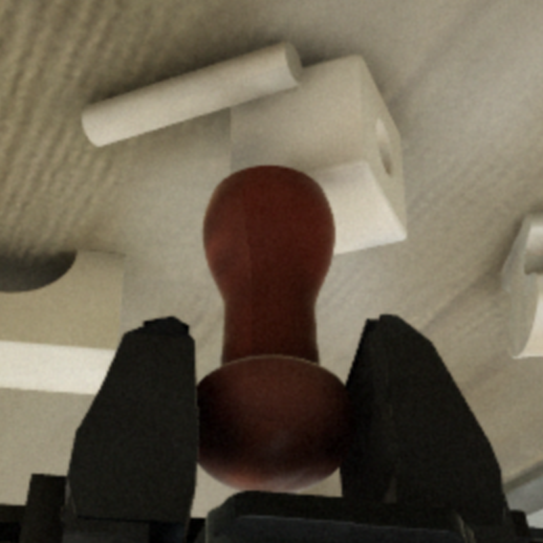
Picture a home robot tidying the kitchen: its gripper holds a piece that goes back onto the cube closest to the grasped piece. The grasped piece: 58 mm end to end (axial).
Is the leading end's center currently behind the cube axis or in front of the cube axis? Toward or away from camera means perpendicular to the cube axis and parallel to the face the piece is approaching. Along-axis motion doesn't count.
In front
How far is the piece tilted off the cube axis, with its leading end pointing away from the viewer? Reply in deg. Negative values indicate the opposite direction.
+8
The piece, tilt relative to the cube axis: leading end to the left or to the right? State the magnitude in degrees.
Left, 1 degree
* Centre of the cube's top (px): (321, 220)
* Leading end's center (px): (268, 205)
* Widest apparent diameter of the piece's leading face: 121 px
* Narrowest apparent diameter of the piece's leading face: 82 px
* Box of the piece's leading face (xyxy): [208, 162, 329, 244]
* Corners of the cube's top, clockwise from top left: (227, 196), (365, 164), (408, 243), (284, 268)
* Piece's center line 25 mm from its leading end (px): (269, 312)
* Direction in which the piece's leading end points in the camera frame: [-0.03, -0.82, 0.58]
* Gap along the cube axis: 6.6 mm
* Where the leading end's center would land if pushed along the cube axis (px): (269, 176)
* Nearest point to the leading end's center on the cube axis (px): (322, 248)
